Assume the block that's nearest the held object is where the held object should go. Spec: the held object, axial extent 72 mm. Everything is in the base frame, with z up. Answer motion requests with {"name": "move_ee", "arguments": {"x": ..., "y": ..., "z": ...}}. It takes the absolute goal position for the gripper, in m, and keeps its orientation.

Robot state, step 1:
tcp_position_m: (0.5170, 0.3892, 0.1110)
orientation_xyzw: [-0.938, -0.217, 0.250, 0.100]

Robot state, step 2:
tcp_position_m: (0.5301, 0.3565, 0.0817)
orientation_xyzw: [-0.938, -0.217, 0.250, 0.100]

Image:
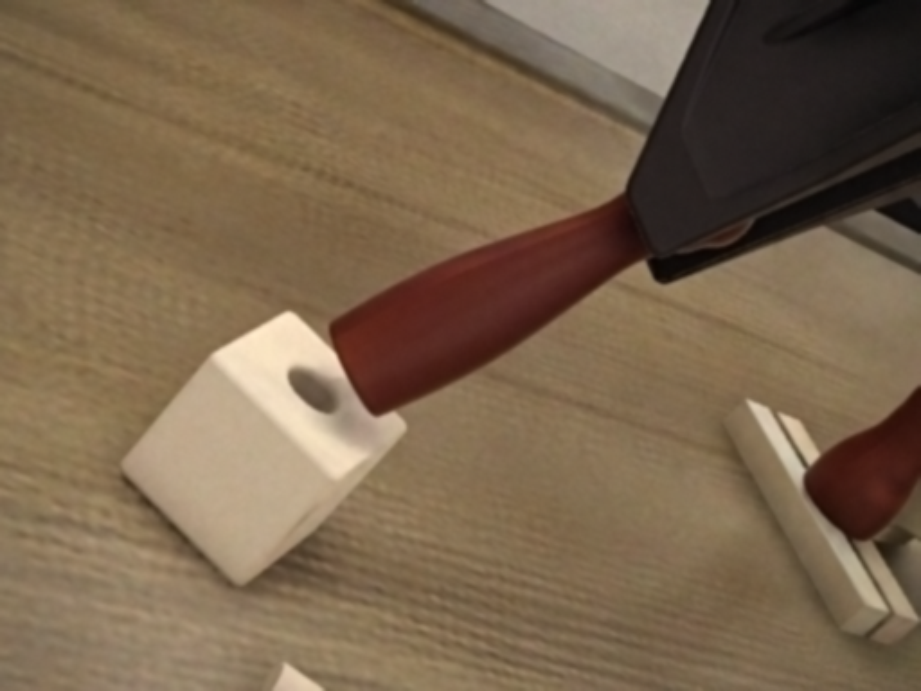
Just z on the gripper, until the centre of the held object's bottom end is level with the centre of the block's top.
{"name": "move_ee", "arguments": {"x": 0.5301, "y": 0.3565, "z": 0.0744}}

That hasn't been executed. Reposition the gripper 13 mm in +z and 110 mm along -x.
{"name": "move_ee", "arguments": {"x": 0.4201, "y": 0.3565, "z": 0.0947}}

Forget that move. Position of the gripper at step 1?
(0.5170, 0.3892, 0.1110)

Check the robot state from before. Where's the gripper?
(0.5301, 0.3565, 0.0817)
